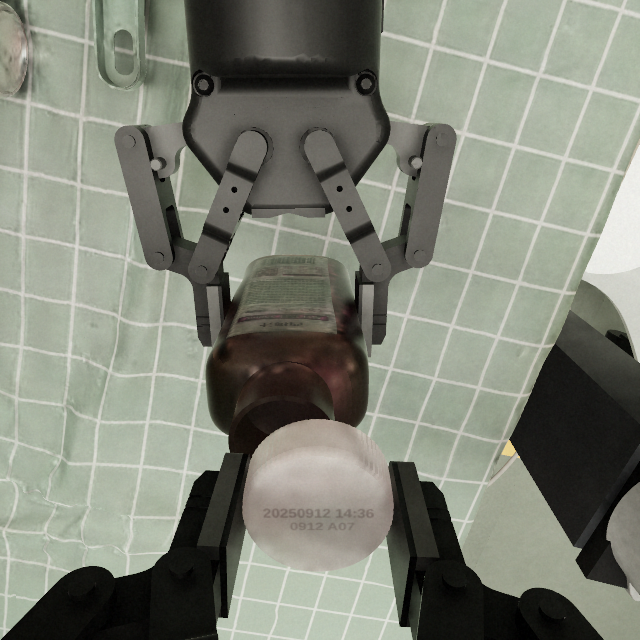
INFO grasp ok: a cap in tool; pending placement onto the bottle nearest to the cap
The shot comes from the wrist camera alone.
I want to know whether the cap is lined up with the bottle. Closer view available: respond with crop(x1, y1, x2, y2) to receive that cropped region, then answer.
crop(190, 280, 530, 620)
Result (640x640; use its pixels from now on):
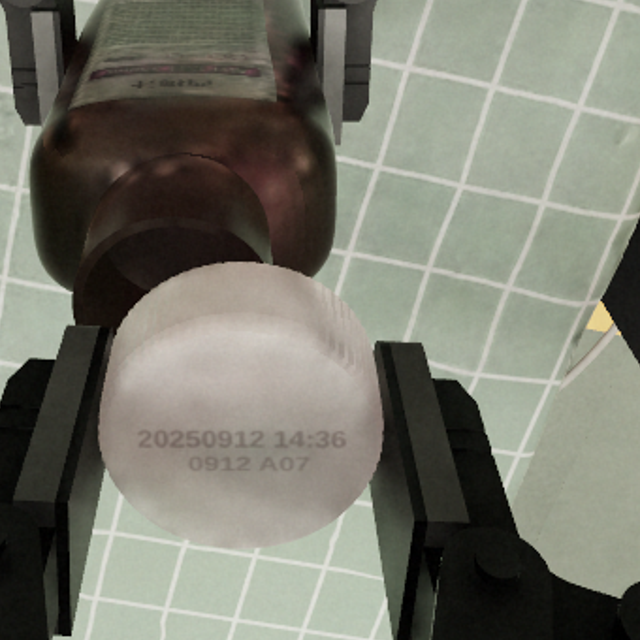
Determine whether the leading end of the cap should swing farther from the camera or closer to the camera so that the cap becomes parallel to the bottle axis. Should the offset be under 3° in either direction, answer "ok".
ok
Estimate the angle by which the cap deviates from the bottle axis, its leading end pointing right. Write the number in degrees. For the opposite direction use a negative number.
1
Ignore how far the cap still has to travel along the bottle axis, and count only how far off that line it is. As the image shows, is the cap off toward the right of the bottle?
Yes
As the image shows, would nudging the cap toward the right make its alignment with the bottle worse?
Yes
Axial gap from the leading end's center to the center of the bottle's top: 14.7 mm
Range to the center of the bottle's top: 17.1 cm
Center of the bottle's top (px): (174, 306)
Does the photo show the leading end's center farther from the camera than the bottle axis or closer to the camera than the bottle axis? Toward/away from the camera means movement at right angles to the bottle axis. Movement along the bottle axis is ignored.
Farther
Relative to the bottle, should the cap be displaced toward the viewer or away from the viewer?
Toward the viewer
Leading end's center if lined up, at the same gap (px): (169, 362)
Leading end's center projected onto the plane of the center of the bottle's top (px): (240, 318)
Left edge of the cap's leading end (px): (108, 368)
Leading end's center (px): (241, 374)
